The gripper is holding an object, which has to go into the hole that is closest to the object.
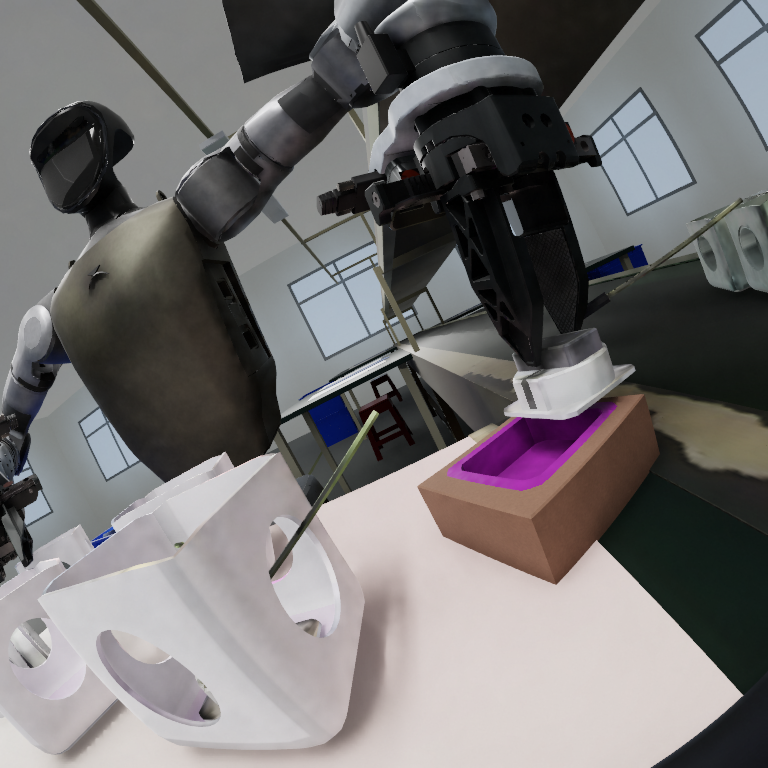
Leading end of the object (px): (570, 395)
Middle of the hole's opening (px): (530, 440)
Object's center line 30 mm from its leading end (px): (549, 332)
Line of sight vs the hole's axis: 68°
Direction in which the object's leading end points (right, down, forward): [0.40, 0.91, 0.10]
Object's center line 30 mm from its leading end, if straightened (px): (546, 333)
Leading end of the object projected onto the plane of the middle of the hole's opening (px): (575, 407)
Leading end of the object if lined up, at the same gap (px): (525, 427)
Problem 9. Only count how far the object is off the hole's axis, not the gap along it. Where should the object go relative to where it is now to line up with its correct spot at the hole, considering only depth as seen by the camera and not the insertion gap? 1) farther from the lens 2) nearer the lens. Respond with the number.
2
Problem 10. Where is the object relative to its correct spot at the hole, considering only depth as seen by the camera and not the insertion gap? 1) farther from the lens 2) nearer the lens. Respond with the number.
1
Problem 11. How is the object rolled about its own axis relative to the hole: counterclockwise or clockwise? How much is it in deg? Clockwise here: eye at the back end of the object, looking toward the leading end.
Clockwise, 6°
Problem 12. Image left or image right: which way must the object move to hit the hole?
Image left
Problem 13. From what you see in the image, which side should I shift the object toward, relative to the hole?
The left
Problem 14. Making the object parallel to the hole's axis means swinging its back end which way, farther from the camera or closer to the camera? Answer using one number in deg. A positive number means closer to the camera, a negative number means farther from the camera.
+1
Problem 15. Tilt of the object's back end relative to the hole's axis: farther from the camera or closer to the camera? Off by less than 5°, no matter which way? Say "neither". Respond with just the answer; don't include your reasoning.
neither
